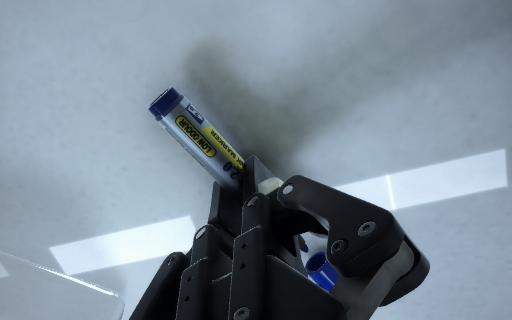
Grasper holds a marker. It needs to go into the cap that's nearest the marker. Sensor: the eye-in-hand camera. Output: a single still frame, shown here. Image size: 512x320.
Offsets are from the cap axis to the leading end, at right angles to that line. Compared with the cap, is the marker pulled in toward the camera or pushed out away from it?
Pulled in
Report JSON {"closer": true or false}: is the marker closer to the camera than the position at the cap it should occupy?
{"closer": true}
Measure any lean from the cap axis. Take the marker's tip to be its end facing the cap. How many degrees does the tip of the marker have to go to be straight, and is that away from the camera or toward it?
4°, toward the camera
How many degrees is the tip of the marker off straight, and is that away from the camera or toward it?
4°, away from the camera
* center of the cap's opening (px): (316, 262)
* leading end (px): (307, 251)
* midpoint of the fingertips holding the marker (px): (246, 179)
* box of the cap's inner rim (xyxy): [307, 253, 325, 271]
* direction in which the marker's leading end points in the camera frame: [0.63, 0.69, 0.36]
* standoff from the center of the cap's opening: 1.1 cm
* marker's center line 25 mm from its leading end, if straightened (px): (282, 223)
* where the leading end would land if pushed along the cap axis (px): (318, 263)
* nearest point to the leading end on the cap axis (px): (305, 250)
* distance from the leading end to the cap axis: 0.2 cm
